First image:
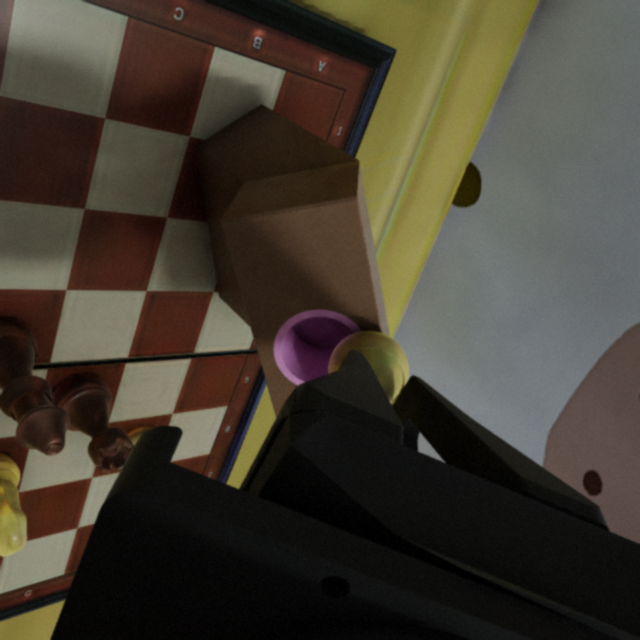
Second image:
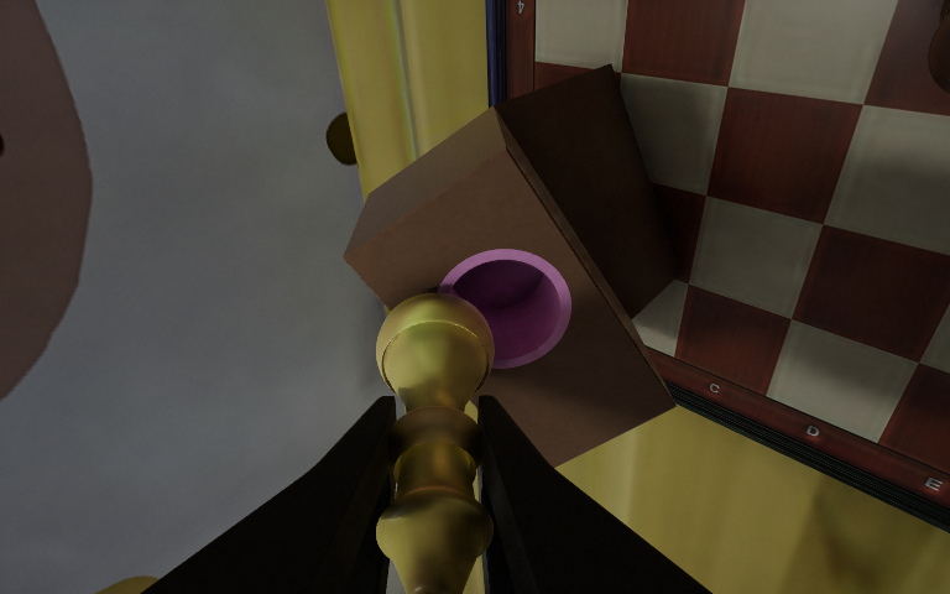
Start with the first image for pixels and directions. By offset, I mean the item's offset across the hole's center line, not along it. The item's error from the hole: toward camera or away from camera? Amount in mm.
Away from camera, 1.0 mm.
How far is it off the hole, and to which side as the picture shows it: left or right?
16.0 mm to the right
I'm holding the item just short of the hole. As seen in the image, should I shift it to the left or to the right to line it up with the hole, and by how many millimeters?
To the left, 16.0 mm
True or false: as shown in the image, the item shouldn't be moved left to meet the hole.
False
